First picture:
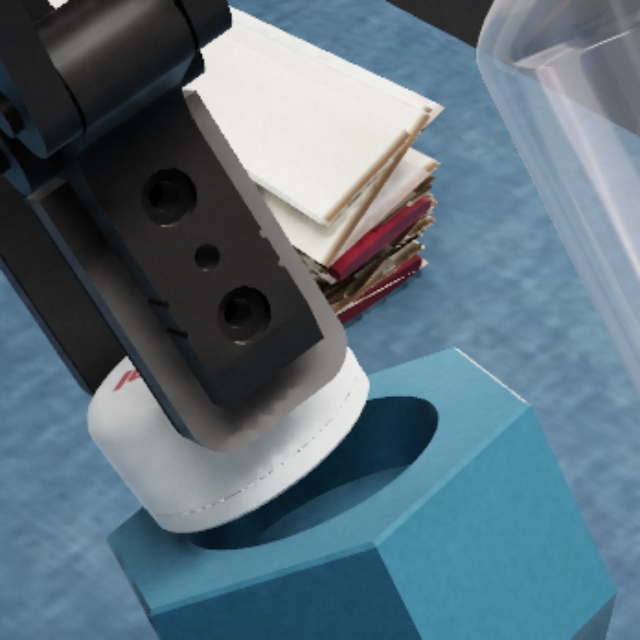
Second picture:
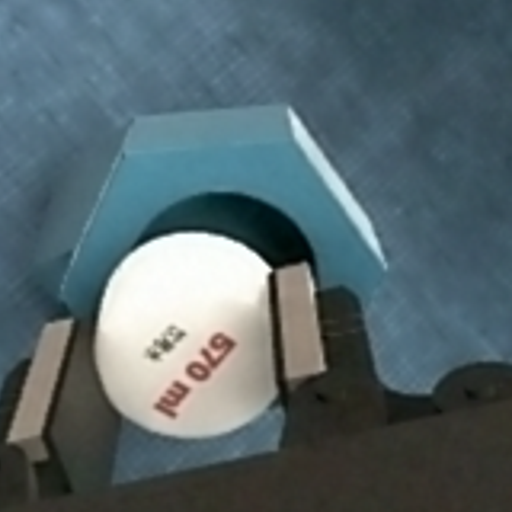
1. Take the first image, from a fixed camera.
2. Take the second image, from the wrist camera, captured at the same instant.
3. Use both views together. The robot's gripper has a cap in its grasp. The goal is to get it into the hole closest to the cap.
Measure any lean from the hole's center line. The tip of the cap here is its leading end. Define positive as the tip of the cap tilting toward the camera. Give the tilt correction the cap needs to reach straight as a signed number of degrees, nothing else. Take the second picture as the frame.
-8.3
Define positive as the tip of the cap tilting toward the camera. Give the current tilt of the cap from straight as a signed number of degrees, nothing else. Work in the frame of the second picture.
8.3
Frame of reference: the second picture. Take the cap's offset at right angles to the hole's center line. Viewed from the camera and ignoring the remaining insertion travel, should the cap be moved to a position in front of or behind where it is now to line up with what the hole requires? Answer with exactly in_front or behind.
in_front
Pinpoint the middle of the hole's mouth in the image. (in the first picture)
[310, 470]
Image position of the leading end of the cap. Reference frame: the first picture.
[263, 453]
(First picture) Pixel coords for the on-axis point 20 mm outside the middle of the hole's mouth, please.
[241, 332]
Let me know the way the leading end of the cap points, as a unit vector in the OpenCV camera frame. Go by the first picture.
[0.53, 0.79, 0.32]
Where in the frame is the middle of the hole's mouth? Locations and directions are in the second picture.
[222, 284]
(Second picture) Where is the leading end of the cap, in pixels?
[194, 312]
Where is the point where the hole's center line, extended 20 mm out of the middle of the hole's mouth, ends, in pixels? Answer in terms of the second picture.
[221, 328]
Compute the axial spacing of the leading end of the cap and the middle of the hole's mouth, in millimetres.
3.0 mm
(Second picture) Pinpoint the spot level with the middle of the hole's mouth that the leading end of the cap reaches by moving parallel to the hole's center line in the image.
[194, 305]
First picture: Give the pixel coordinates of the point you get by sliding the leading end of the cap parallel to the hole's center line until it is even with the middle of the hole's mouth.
[274, 473]
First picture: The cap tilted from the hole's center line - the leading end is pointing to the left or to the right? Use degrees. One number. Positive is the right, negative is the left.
+8.3
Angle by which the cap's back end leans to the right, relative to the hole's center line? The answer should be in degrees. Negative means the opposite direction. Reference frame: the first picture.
-8.3
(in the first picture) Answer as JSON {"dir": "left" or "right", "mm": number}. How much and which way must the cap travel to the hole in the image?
{"dir": "right", "mm": 4.2}
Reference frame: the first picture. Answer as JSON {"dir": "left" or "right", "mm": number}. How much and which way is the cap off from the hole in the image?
{"dir": "left", "mm": 4.2}
